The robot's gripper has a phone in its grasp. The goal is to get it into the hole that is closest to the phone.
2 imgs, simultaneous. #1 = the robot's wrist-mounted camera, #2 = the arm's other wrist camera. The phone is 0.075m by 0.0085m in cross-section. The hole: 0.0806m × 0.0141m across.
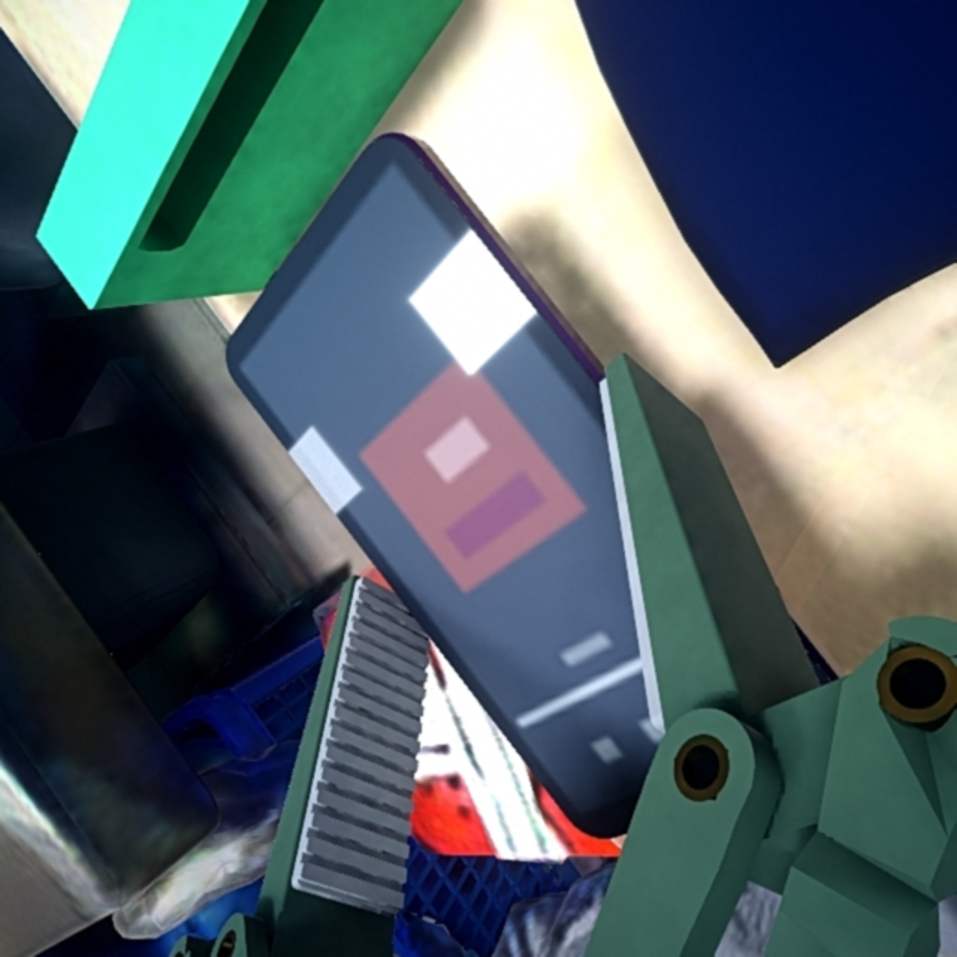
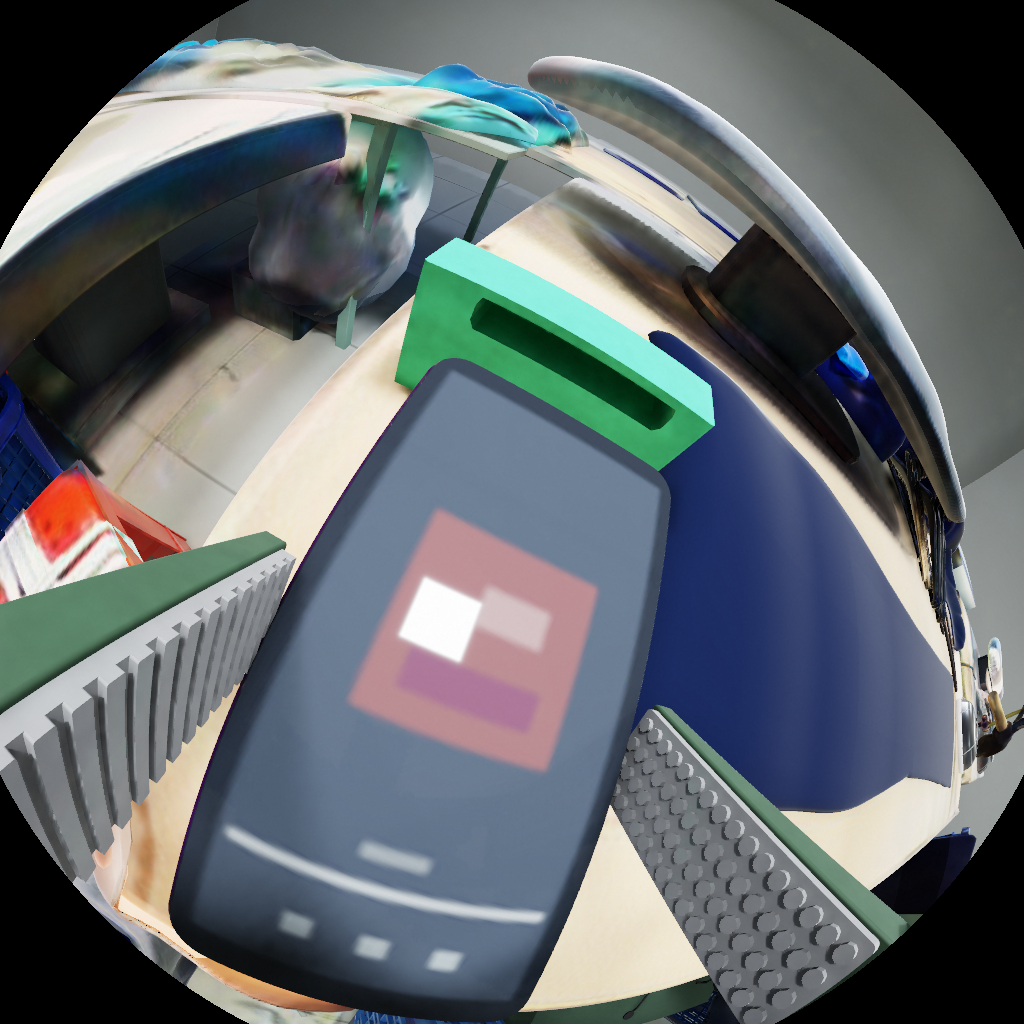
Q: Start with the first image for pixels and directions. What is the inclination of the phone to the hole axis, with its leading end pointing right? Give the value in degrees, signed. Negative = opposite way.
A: -1
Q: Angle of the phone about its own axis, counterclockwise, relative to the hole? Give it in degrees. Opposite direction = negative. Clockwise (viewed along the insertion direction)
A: -1
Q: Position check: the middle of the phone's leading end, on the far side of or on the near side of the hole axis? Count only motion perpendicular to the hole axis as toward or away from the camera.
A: near side
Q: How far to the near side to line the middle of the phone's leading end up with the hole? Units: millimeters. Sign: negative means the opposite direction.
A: -5.5
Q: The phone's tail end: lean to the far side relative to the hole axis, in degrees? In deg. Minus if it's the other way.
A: 1
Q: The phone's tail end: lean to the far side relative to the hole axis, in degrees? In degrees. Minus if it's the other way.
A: 1
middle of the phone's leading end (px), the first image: (298, 249)
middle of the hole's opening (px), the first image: (226, 129)
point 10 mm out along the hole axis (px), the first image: (251, 162)
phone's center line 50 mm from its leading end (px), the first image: (435, 425)
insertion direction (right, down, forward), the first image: [-0.60, -0.80, 0.05]
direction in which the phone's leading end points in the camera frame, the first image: [-0.61, -0.79, 0.04]
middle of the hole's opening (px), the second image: (575, 365)
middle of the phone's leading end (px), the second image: (562, 420)
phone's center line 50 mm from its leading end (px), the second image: (504, 583)
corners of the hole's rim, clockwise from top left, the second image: (479, 295), (678, 412), (655, 433), (467, 326)
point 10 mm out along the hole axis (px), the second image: (569, 381)
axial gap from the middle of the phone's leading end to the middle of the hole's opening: 36.0 mm
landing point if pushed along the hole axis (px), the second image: (585, 353)
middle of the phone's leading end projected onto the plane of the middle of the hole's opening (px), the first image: (204, 124)
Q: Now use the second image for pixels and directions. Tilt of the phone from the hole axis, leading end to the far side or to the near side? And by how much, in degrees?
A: near side, 1°
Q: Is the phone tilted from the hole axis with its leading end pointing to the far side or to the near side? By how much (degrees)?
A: near side, 1°
